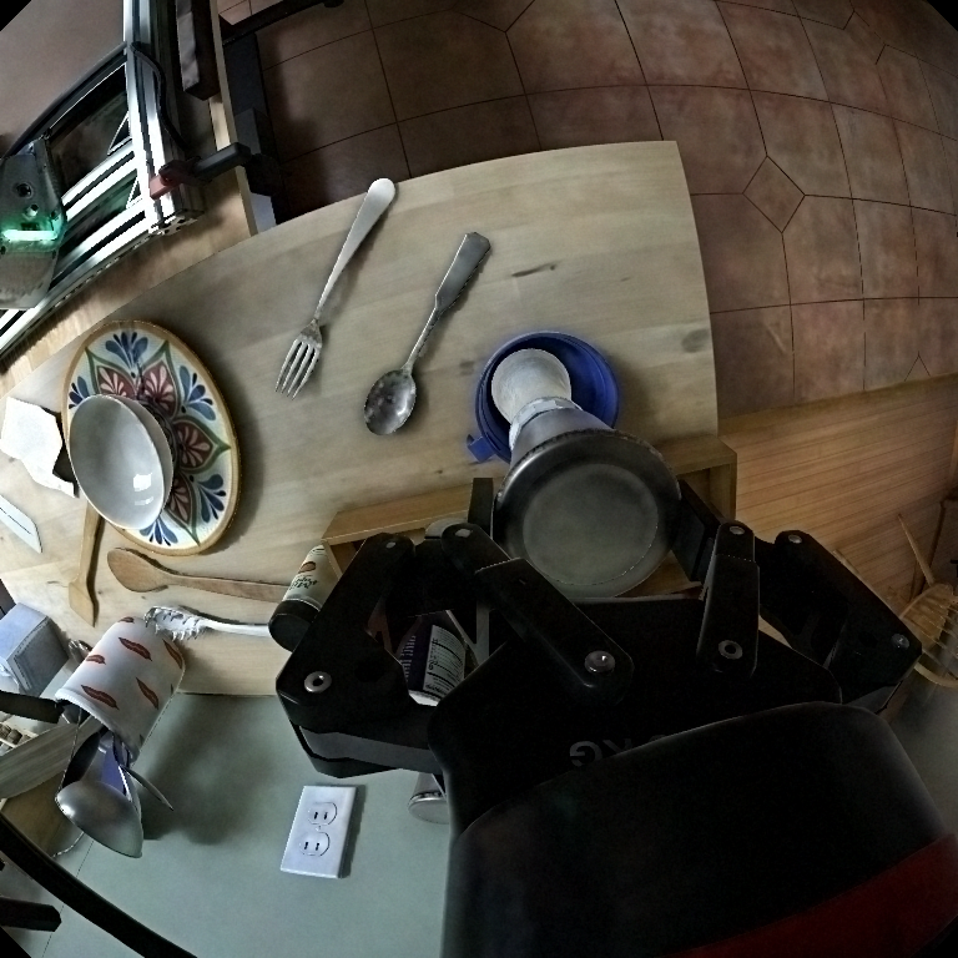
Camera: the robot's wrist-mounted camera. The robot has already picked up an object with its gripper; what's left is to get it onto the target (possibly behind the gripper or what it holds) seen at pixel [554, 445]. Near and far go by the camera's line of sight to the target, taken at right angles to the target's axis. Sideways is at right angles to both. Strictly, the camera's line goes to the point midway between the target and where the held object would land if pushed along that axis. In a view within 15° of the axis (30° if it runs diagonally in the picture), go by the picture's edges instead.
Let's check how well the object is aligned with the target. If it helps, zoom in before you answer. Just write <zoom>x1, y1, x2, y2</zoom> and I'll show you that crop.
<zoom>380, 360, 640, 620</zoom>
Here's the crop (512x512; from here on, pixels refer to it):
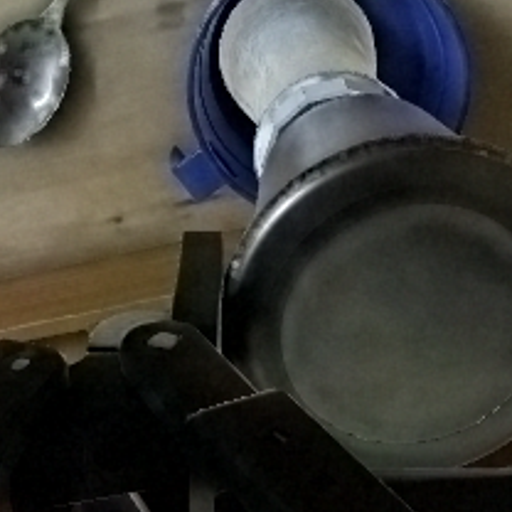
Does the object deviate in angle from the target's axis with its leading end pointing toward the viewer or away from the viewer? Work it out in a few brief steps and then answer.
If it were straight, the object would be seen about 24° from end-on
It's seen about 22° from end-on
Its back end leans 24 - 22 = 2° toward the viewer, so its leading end points away from the viewer
Final answer: away
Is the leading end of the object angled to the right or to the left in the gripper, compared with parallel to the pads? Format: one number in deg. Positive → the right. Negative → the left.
0
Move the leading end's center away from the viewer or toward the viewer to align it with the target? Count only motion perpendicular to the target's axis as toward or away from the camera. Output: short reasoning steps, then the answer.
Leading end at (363, 196), target at (342, 168)
Gap along the axis ≈ 39.0 mm
Pushed straight on, it lands at (341, 141)
Its miss has a component of 24.9 px toward the viewer
Scale that way ≈ 3.48 px/mm
Offset = 24.9 / 3.48 = 7.2 mm
Final answer: away
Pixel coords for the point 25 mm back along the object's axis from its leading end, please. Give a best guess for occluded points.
(381, 239)
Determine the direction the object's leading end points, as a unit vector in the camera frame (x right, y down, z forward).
[0.03, -0.39, 0.92]
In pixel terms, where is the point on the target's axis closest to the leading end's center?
(364, 226)
